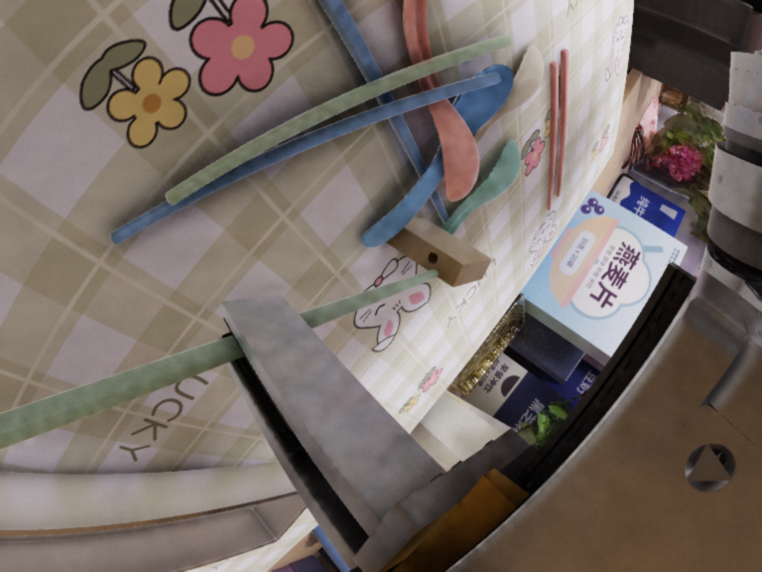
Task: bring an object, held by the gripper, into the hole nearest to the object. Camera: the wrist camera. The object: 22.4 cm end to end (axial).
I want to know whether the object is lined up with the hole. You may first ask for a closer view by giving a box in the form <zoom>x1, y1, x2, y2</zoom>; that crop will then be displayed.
<zoom>380, 220, 480, 320</zoom>
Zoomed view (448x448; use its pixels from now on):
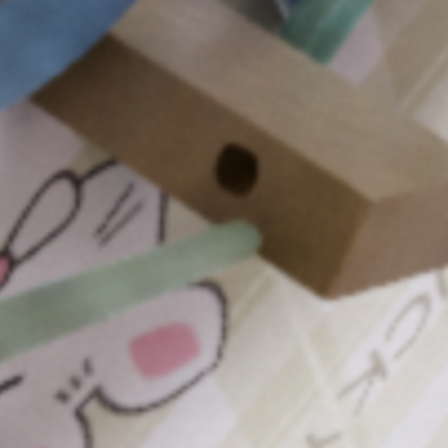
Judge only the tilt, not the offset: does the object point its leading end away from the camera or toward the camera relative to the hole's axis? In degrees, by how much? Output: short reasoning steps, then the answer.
If it were straight, the object would be seen about 34° from end-on
It's seen about 30° from end-on
Its rear end leans 34 - 30 = 4° toward the camera, so its leading end points away from the camera
Final answer: Away, 4°
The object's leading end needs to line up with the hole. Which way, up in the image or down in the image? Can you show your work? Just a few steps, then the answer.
Leading end at (246, 238), hole at (236, 169)
Gap along the axis ≈ 2.3 mm
Pushed straight in, it lands at (255, 236)
Its miss has a component of 69.4 px down in the image
Scale that way ≈ 7.71 px/mm
Offset = 69.4 / 7.71 = 9.0 mm
Final answer: Up
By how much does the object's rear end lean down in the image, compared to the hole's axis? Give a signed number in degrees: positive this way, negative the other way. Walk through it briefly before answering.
Leading end at (246, 238)
30 mm back along its center line: (123, 284)
If it were straight, that would be at (107, 269)
The difference has a component of 18.2 px down in the image
At about 8.7 px/mm, that's 18.2 / 8.7 = 2.1 mm
Its rear end leans asin(2.1 / 30) = 4° that way, so its leading end points up in the image
Final answer: +4
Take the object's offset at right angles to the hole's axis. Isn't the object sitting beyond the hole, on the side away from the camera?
No
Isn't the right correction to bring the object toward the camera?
No
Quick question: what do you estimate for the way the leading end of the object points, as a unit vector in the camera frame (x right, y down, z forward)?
[0.59, -0.20, 0.78]
